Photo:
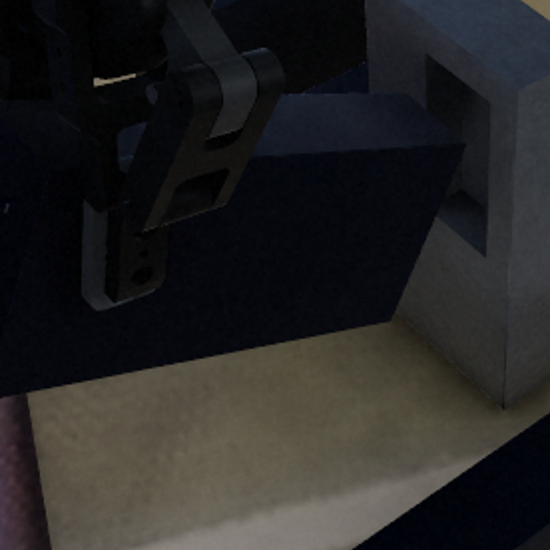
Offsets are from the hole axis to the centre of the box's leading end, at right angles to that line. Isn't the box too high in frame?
No
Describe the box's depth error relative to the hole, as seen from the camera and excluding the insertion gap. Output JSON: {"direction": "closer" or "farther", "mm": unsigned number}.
{"direction": "closer", "mm": 4.8}
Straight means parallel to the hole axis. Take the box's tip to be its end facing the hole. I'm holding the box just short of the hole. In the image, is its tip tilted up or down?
Down
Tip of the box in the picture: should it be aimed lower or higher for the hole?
higher
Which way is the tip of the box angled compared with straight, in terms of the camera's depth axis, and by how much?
Away from the camera, 21°
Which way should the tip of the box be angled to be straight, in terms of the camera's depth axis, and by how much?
Toward the camera, 21°
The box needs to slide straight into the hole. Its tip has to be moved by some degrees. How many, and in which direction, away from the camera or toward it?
21 degrees, toward the camera.
